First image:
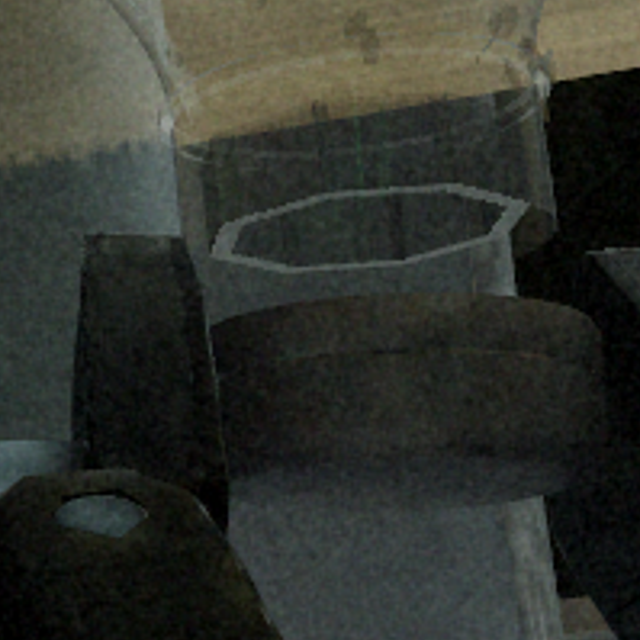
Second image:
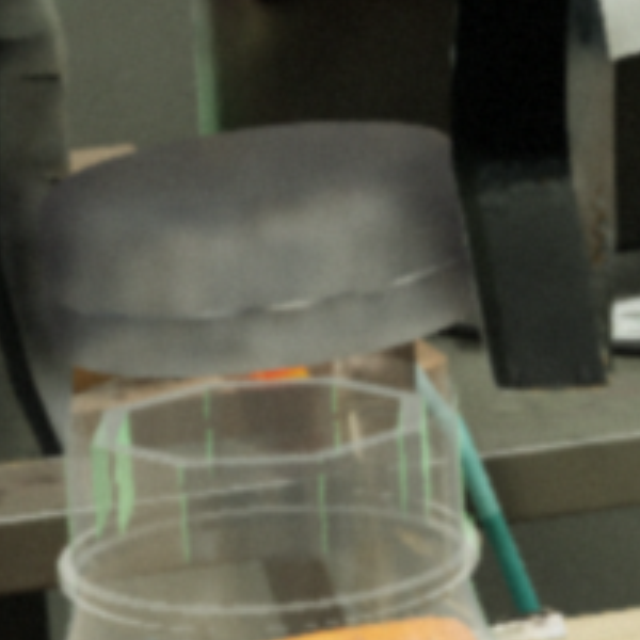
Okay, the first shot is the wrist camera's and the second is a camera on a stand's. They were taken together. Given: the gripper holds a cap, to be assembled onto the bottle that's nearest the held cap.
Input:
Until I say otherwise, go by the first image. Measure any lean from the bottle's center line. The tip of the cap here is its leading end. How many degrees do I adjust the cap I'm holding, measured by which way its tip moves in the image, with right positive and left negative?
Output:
-3.8°
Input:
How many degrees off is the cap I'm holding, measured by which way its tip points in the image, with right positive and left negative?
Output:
3.8°
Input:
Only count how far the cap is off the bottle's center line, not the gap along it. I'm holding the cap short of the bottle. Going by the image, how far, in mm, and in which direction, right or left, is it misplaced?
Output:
0.8 mm, right
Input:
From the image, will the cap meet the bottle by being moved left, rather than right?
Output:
Yes
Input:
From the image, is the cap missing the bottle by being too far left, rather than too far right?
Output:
No
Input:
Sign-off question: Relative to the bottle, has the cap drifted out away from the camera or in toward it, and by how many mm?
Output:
Out away from the camera, 2.3 mm
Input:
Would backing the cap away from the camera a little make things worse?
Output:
Yes
